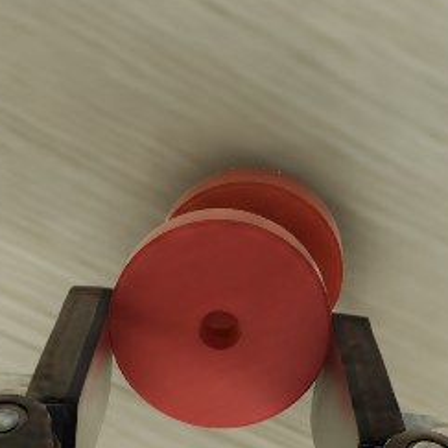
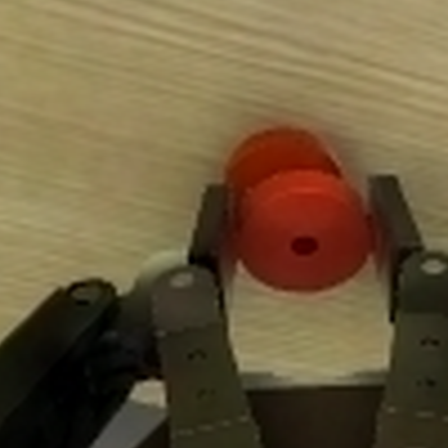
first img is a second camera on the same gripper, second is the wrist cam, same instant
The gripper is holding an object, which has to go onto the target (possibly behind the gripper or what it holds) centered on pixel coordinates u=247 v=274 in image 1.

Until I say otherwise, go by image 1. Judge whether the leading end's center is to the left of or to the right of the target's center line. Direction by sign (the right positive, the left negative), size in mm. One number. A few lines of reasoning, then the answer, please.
Leading end at (221, 310), target at (247, 274)
Gap along the axis ≈ 15.8 mm
Pushed straight on, it lands at (228, 272)
Its miss has a component of 18.8 px to the left
Scale that way ≈ 5.28 px/mm
Offset = 18.8 / 5.28 = 3.6 mm
So: -3.6
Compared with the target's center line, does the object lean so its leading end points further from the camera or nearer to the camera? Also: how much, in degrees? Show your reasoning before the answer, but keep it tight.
If it were straight, the object would be seen about 28° from end-on
It's seen about 19° from end-on
Its tail end leans 28 - 19 = 9° nearer to the camera, so its leading end points further from the camera
So: further, 9 degrees
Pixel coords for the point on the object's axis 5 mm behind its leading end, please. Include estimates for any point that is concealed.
(220, 320)
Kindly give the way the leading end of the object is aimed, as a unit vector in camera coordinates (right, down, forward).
[0.00, -0.31, 0.95]
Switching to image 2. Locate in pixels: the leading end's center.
(302, 221)
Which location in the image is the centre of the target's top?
(284, 195)
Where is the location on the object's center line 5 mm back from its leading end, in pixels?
(303, 233)
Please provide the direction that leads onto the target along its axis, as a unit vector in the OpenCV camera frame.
[-0.04, -0.40, 0.92]
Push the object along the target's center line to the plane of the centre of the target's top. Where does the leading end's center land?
(296, 194)
